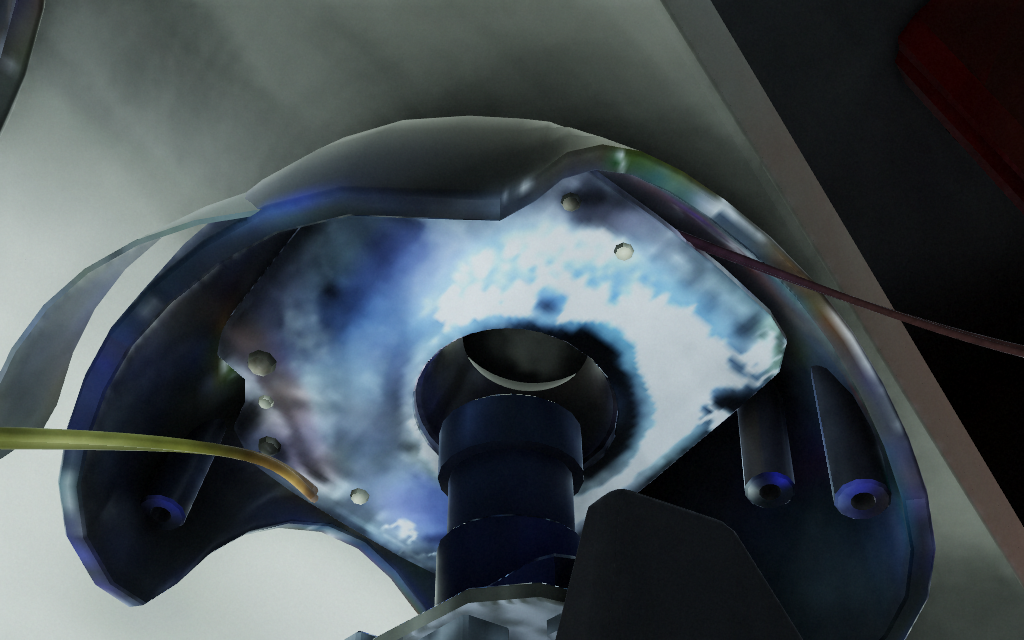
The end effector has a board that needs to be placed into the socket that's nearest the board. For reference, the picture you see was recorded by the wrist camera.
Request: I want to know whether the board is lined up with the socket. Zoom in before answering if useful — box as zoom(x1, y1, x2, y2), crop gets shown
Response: zoom(330, 140, 830, 640)
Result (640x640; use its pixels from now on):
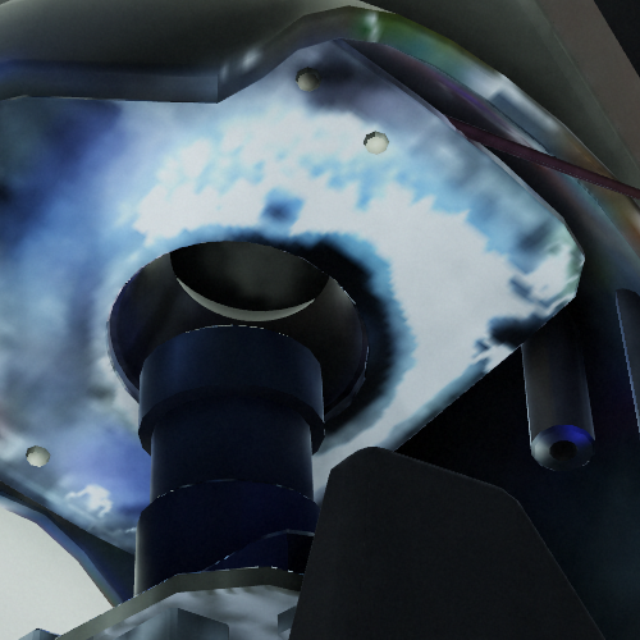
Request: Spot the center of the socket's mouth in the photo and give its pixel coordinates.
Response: (236, 348)
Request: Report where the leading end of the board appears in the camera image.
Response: (231, 373)
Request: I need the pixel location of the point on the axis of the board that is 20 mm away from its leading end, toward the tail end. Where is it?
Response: (232, 580)
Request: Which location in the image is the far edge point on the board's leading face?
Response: (220, 420)
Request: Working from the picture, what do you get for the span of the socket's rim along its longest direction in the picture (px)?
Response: 261 px
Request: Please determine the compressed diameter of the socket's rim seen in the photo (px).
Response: 199 px
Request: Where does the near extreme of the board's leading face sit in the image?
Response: (242, 320)
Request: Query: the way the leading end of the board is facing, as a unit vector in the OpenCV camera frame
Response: [-0.01, -0.78, 0.63]
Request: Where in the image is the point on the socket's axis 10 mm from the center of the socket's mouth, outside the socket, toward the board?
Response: (225, 423)
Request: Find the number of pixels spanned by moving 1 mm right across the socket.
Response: 11.0
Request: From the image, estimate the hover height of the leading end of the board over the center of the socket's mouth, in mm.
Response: 3.3 mm
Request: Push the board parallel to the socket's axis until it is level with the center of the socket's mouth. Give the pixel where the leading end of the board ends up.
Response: (234, 349)
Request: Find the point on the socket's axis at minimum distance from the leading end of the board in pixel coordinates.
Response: (233, 372)
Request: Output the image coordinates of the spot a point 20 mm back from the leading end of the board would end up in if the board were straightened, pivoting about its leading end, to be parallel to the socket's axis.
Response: (205, 540)
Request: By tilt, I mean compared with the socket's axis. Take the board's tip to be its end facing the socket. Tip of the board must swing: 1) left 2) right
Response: 2
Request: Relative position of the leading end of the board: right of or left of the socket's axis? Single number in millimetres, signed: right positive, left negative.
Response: -0.2
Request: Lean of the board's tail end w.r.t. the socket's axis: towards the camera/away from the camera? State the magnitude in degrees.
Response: away, 15°
